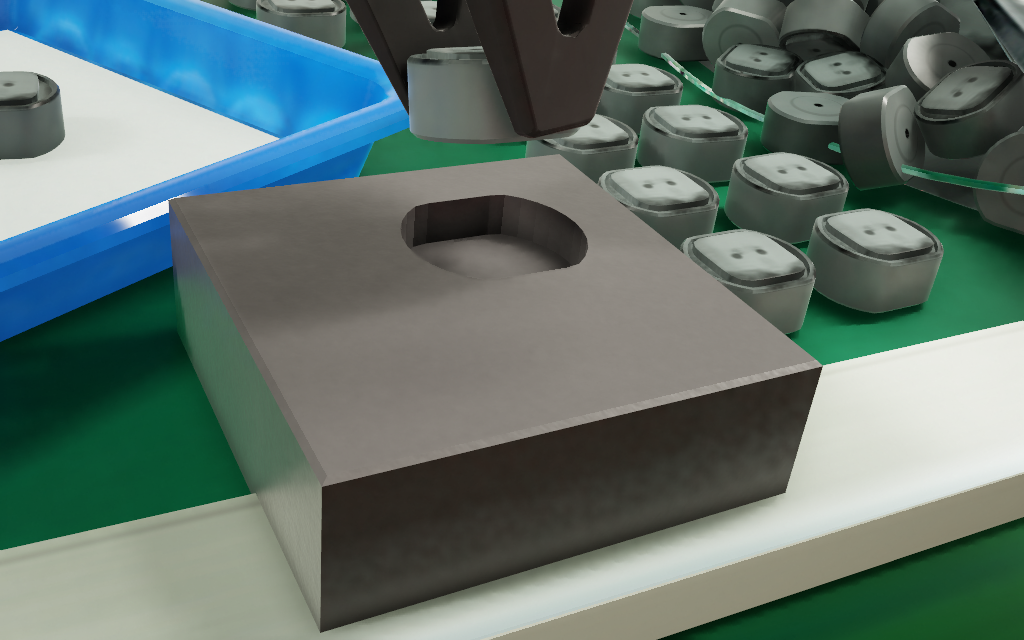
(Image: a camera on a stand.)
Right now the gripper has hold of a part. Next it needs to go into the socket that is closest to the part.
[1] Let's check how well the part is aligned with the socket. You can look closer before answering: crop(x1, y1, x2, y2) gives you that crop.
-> crop(310, 10, 670, 370)
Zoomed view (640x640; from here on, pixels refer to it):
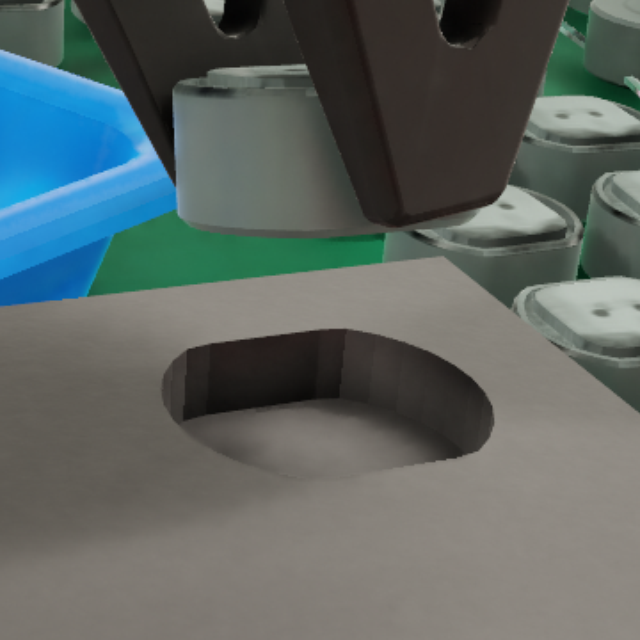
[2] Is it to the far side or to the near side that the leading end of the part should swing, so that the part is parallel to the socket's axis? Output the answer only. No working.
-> far side
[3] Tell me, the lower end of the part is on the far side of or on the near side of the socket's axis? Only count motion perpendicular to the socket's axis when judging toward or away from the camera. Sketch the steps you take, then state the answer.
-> Leading end at (329, 222), socket at (328, 398)
Gap along the axis ≈ 18.8 mm
Pushed straight in, it lands at (312, 402)
Its miss has a component of 6.0 px to the near side
Scale that way ≈ 4.65 px/mm
Offset = 6.0 / 4.65 = 1.3 mm
Answer: near side
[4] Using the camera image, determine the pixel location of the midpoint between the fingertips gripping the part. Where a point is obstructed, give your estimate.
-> (334, 202)
